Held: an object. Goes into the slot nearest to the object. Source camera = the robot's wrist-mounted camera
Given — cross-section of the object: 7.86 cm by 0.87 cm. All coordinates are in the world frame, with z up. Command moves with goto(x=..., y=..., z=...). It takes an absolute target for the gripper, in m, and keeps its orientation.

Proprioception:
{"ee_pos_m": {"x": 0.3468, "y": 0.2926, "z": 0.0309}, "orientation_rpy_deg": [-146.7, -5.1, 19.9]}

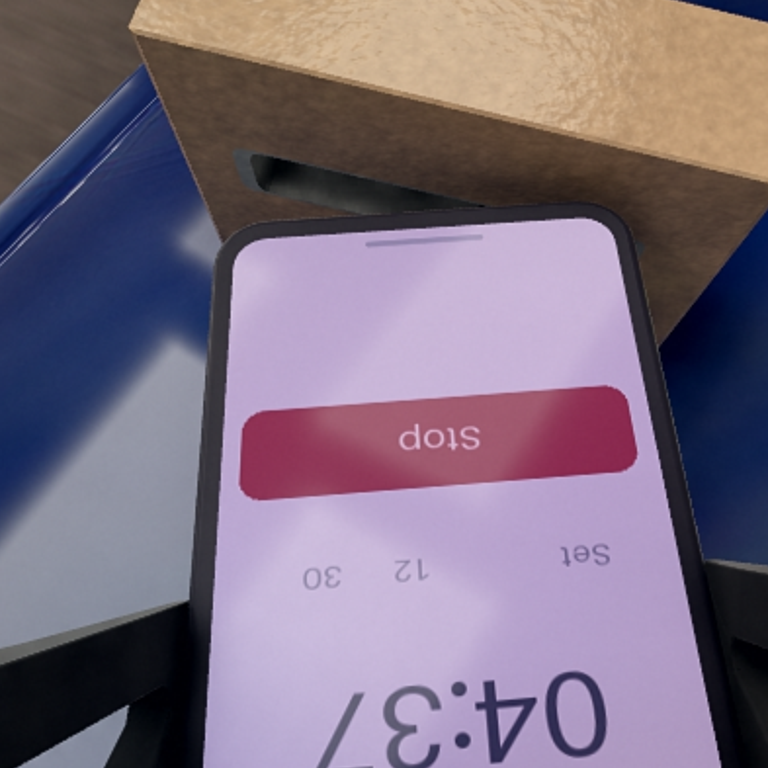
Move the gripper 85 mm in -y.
goto(x=0.3468, y=0.2076, z=0.0309)
